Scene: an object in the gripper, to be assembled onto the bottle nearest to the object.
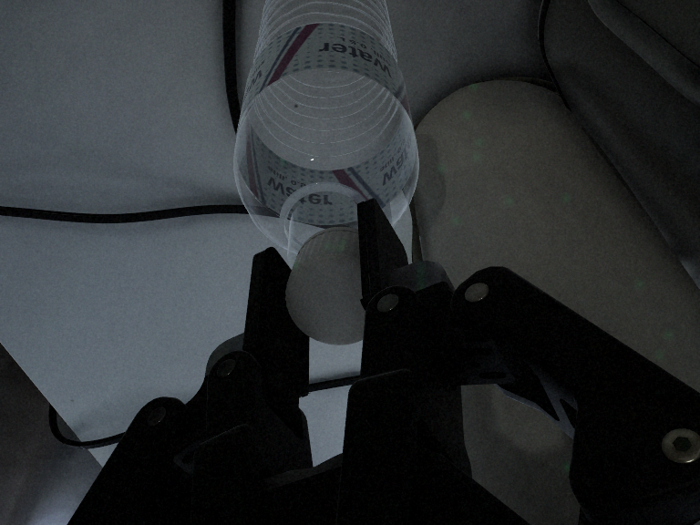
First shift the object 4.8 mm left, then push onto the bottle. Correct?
No. Tilt the object's rear end 7° right and 16° farther from the camera, pivoting on its leading end. Then make that move, and push it straight on.
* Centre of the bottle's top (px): (325, 258)
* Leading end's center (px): (342, 272)
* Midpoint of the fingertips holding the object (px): (331, 251)
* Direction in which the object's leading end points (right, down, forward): [0.09, -0.41, 0.91]
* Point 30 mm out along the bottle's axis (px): (325, 335)
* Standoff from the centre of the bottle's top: 5.9 mm
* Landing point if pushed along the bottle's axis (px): (342, 258)
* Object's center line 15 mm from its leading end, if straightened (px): (344, 309)
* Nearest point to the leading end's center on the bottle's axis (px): (325, 272)
